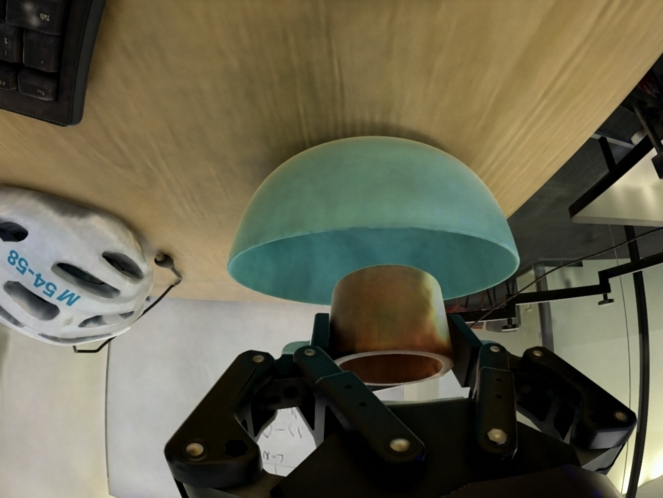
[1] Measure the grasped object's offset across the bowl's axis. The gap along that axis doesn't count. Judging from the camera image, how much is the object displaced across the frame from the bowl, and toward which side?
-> 7 mm toward the right

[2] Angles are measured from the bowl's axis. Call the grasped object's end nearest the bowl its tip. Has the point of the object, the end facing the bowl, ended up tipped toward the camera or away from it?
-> Away from it

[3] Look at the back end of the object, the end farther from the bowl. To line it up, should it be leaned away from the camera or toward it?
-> Away

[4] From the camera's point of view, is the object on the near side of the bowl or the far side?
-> The near side.
